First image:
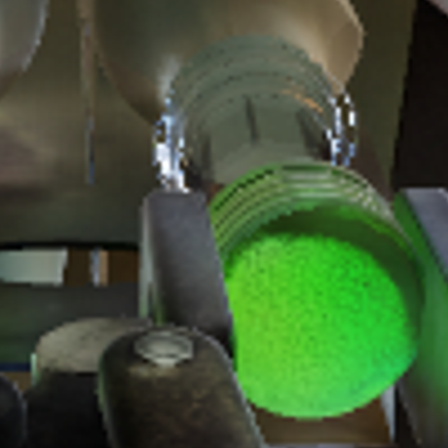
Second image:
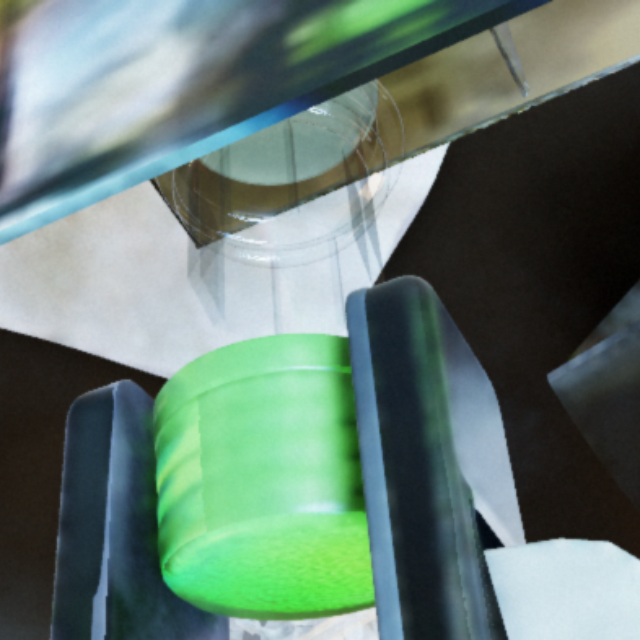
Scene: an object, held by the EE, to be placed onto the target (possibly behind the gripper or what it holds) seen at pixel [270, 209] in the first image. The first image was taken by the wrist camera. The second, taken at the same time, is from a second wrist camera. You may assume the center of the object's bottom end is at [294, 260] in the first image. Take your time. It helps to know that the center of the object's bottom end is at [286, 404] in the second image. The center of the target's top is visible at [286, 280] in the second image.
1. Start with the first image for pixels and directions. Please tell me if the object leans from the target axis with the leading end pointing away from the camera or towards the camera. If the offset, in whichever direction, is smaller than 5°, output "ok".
away
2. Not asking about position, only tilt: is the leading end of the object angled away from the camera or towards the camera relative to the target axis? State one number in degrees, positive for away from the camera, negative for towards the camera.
8
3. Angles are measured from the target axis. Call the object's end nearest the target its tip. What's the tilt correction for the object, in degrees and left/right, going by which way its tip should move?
4° right
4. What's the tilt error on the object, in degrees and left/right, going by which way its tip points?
4° left
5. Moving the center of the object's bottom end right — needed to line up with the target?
no
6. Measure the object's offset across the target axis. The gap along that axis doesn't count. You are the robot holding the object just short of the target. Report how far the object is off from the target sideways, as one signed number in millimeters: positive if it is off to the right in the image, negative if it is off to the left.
+1.7 mm
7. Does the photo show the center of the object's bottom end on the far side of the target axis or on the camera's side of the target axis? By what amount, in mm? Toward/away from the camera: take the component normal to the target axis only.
camera's side, 0.7 mm
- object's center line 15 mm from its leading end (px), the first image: [315, 309]
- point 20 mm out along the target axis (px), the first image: [286, 289]
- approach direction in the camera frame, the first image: [0.03, -0.47, 0.88]
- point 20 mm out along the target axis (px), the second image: [297, 433]
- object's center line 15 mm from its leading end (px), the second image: [300, 549]
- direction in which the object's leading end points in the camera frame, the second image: [-0.05, -0.84, 0.54]
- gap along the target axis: 15.2 mm
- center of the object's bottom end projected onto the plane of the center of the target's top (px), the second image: [279, 292]
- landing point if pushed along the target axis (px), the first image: [281, 201]
